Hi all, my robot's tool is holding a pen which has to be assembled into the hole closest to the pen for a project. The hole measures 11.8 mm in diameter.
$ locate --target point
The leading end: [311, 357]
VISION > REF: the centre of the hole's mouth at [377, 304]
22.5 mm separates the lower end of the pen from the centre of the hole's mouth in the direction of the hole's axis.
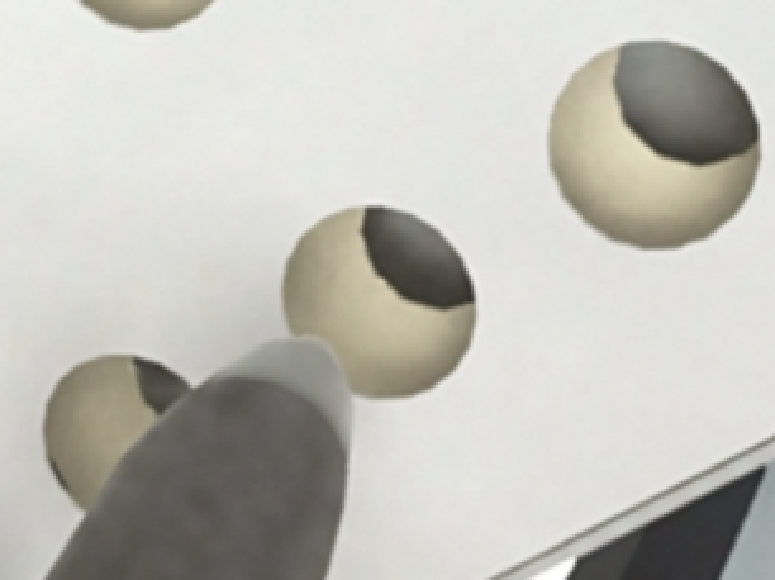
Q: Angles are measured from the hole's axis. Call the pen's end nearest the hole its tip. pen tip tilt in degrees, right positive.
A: -5
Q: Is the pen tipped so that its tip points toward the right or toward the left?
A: Its tip points toward the left.
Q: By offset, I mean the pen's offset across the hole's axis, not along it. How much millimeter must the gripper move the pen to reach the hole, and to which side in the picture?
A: 2.5 mm to the left
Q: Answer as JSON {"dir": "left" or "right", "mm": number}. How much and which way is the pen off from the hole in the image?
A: {"dir": "right", "mm": 2.5}
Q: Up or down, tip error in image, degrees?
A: Up 2°
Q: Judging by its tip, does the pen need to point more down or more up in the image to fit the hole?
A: down
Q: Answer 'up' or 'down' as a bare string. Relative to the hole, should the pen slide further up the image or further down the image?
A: down
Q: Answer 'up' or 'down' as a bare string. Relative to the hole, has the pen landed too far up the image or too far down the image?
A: up
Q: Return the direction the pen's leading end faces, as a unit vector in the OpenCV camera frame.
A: [0.25, -0.45, 0.86]
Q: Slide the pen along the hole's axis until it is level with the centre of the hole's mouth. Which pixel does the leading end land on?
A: [422, 232]
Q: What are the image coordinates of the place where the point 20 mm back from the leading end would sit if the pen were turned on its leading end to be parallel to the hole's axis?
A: [186, 499]
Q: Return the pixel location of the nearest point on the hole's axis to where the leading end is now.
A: [263, 437]
